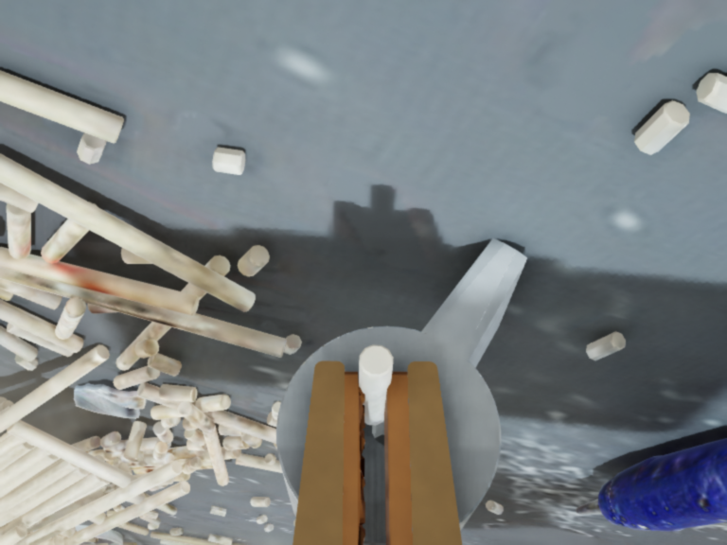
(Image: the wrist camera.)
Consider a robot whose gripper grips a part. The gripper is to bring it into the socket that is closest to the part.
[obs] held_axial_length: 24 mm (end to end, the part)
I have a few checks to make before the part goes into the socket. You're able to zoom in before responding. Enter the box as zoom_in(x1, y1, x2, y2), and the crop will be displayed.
zoom_in(310, 330, 470, 490)
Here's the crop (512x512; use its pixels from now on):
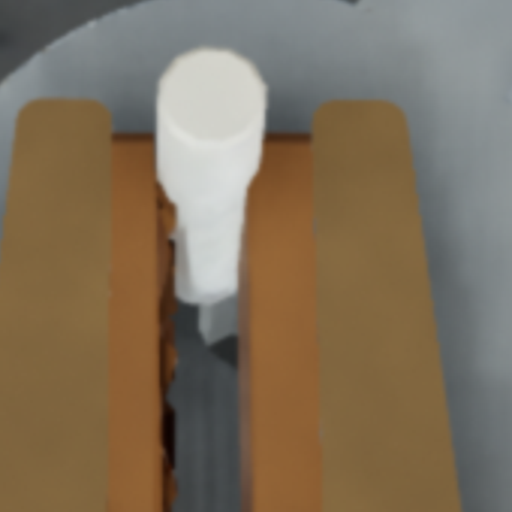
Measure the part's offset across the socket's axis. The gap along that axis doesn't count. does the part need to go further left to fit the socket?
no
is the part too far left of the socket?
yes
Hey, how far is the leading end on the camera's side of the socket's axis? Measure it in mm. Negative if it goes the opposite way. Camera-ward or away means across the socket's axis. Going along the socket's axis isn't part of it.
0.8
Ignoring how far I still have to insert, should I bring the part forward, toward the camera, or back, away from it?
I should bring it back.
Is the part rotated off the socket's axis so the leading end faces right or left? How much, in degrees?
right, 1°
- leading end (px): (201, 260)
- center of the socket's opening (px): (252, 316)
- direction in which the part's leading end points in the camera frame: [-0.01, 0.44, 0.90]
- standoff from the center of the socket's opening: 11.2 mm
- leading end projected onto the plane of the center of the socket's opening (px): (195, 322)
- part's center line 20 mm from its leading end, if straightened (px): (214, 125)
